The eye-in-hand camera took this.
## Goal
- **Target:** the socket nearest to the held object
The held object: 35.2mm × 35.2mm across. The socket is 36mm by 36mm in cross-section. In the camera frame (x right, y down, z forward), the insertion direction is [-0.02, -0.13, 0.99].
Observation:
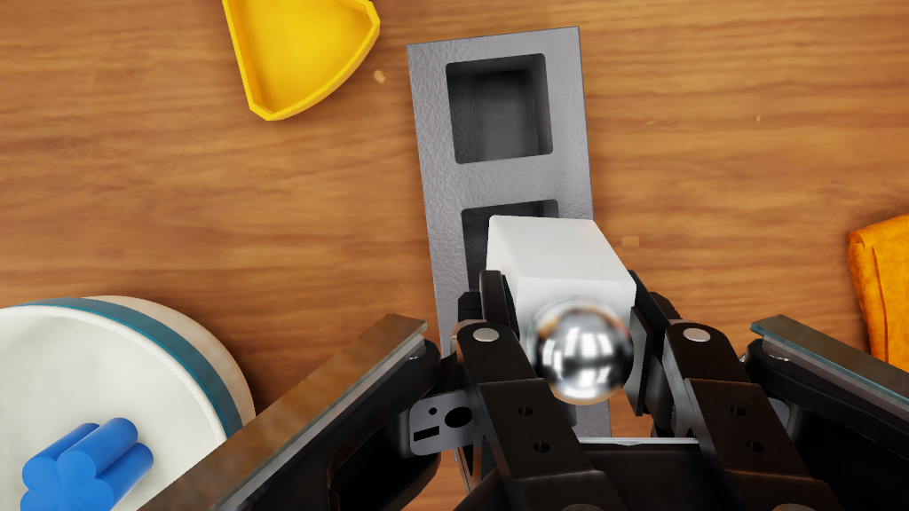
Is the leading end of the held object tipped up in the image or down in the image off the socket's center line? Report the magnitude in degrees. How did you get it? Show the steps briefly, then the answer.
Leading end at [537, 267]
50 mm back along its center line: [564, 319]
If it were straight, that would be at [567, 295]
The difference has a component of 24.4 px down in the image
At about 3.76 px/mm, that's 24.4 / 3.76 = 6.5 mm
Its back end leans asin(6.5 / 50) = 7° that way, so its leading end points up in the image
So: Up, 7 deg
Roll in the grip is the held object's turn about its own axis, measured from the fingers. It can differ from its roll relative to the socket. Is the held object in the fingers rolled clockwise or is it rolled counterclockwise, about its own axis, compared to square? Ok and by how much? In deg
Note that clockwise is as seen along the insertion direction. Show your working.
Across its leading end, its midline runs from [486, 265] to [589, 269]
Square in the fingers, that would run from [486, 267] to [589, 267]
So it's rolled about 3° clockwise
So: Clockwise, 3 deg
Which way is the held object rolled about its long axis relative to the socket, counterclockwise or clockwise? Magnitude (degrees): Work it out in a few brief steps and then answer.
Across its leading end, its midline runs from [486, 265] to [589, 269]
Matched to the socket, that would run from [486, 273] to [589, 262]
So it's rolled about 9° clockwise
So: Clockwise, 9 deg
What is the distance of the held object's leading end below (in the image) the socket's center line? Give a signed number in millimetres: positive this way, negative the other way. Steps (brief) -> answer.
Leading end at [537, 267], socket at [513, 252]
Gap along the axis ≈ 20.9 mm
Pushed straight in, it lands at [529, 259]
Its miss has a component of 7.4 px down in the image
Scale that way ≈ 2.66 px/mm
Offset = 7.4 / 2.66 = 2.8 mm
So: 2.8
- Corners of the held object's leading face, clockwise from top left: [489, 214], [594, 219], [584, 318], [482, 314]
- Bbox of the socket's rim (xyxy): [460, 198, 565, 304]
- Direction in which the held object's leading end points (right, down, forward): [-0.01, -0.26, 0.97]
